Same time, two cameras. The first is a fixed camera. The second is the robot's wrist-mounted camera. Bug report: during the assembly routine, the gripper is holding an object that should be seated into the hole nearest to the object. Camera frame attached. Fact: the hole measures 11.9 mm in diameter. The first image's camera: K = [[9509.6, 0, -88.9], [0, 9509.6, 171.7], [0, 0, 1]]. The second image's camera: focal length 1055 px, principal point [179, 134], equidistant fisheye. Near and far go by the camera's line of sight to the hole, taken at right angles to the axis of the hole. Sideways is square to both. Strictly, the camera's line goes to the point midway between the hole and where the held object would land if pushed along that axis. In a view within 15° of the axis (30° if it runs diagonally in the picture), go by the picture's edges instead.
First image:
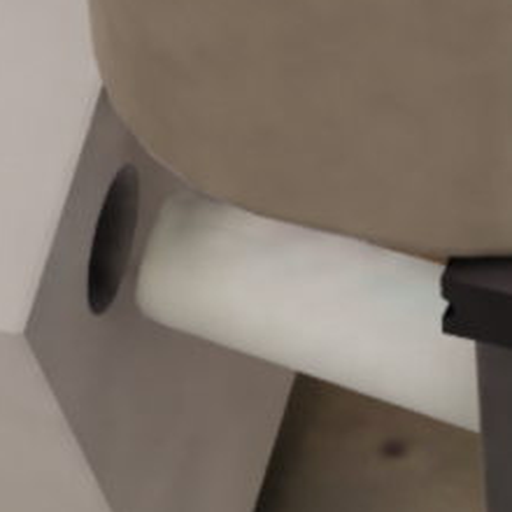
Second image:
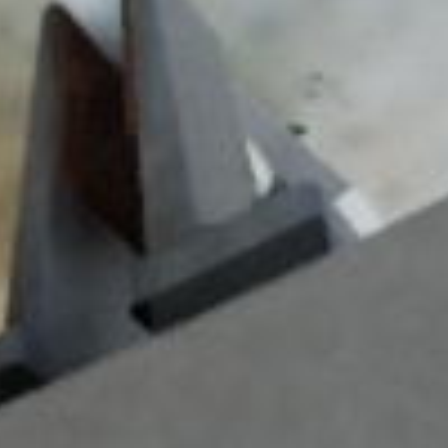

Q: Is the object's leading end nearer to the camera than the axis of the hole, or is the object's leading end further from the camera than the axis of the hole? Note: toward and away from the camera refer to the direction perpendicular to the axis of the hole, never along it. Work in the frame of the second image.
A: Further
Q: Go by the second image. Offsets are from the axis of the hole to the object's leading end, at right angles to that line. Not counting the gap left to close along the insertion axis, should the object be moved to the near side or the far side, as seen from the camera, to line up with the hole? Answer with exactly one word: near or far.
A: near
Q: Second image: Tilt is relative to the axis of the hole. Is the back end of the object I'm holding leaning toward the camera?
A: No.
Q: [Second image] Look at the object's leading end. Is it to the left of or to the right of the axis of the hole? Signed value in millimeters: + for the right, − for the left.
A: -0.3
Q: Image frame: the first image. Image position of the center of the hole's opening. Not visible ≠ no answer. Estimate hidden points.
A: [113, 239]
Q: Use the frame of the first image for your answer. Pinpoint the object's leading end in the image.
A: [151, 250]
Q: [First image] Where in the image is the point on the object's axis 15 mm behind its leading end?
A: [338, 308]
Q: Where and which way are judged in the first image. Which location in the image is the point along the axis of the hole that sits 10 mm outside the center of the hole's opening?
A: [238, 267]
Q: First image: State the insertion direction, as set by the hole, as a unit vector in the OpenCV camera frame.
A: [-0.94, -0.21, 0.28]
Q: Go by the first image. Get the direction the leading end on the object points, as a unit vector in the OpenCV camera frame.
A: [-0.94, -0.29, 0.19]
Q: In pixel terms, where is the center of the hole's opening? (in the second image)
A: [265, 198]
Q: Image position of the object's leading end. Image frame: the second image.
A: [254, 189]
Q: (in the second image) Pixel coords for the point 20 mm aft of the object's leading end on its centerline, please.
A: [202, 124]
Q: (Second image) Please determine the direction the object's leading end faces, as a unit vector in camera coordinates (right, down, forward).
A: [0.57, 0.68, 0.47]
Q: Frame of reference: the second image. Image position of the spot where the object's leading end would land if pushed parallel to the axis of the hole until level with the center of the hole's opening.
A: [261, 196]
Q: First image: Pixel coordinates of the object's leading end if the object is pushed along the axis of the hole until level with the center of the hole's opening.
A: [117, 242]
